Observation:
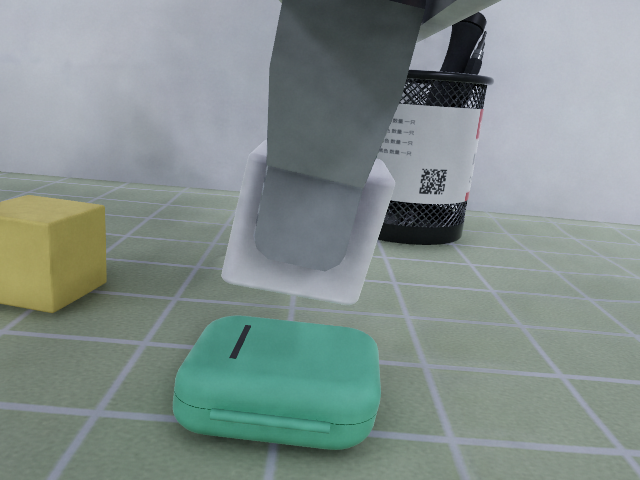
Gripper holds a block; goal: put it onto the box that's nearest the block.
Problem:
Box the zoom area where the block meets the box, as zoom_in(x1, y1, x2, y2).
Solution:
zoom_in(60, 80, 440, 460)
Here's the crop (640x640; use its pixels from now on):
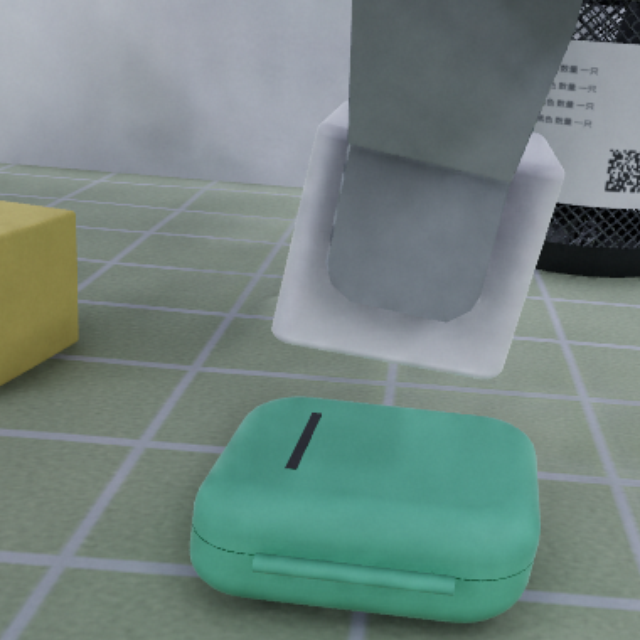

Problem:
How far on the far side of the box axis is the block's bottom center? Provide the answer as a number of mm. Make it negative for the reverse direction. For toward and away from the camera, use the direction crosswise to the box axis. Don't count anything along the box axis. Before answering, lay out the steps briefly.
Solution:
Bottom at (392, 323), box at (382, 447)
Gap along the axis ≈ 20.9 mm
Pushed straight on, it lands at (383, 448)
Its miss has a component of 1.1 px closer to the camera
Scale that way ≈ 2.99 px/mm
Offset = 1.1 / 2.99 = 0.4 mm
Answer: -0.4

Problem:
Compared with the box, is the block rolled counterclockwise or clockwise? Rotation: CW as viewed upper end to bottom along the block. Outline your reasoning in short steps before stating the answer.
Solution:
Across its bottom, its midline runs from (286, 305) to (497, 342)
Matched to the box, that would run from (287, 303) to (497, 344)
So it's rolled about 2° counterclockwise
Answer: counterclockwise

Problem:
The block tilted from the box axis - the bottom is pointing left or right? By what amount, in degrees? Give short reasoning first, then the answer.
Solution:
Bottom at (392, 323)
10 mm back along its center line: (403, 261)
If it were straight, that would be at (397, 260)
The difference has a component of 6.2 px right
At about 6.73 px/mm, that's 6.2 / 6.73 = 0.9 mm
Its upper end leans asin(0.9 / 10) = 5° that way, so its bottom points left
Answer: 5 deg left

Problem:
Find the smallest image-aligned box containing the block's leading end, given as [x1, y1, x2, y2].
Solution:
[263, 273, 502, 387]

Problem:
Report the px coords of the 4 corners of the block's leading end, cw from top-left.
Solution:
(304, 273), (494, 306), (502, 387), (263, 345)

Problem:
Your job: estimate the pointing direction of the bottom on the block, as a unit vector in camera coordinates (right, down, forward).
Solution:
[-0.18, 0.94, 0.29]
